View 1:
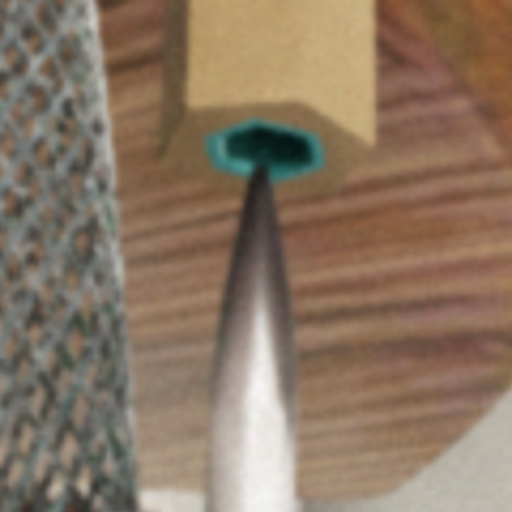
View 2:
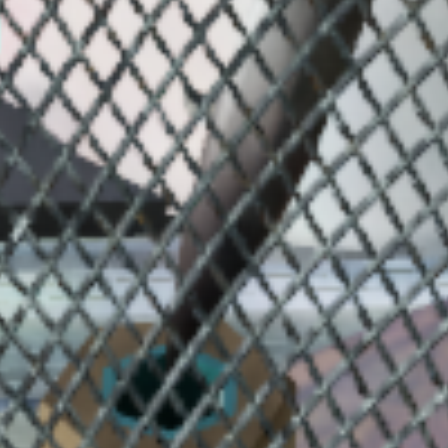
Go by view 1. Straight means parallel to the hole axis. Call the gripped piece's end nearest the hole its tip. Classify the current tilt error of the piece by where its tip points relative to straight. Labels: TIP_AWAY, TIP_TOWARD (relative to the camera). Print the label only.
TIP_TOWARD
